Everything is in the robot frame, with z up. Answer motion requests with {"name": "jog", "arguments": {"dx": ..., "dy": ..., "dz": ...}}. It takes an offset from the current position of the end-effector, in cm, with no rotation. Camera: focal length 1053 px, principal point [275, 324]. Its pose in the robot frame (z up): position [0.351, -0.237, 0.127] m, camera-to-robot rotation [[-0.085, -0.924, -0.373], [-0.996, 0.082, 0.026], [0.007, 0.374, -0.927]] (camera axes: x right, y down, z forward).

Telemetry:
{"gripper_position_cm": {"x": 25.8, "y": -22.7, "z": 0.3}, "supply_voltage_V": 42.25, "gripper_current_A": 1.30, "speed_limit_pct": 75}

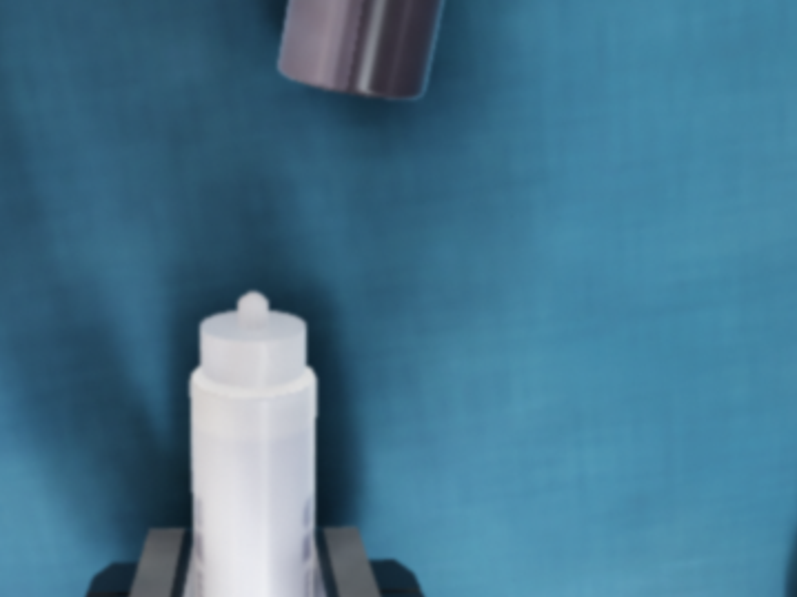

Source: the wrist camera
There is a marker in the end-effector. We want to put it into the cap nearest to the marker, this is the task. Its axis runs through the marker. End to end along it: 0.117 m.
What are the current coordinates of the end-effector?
{"x": 25.8, "y": -22.7, "z": 0.3}

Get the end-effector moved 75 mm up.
{"name": "jog", "arguments": {"dx": 0.0, "dy": 0.0, "dz": 7.5}}
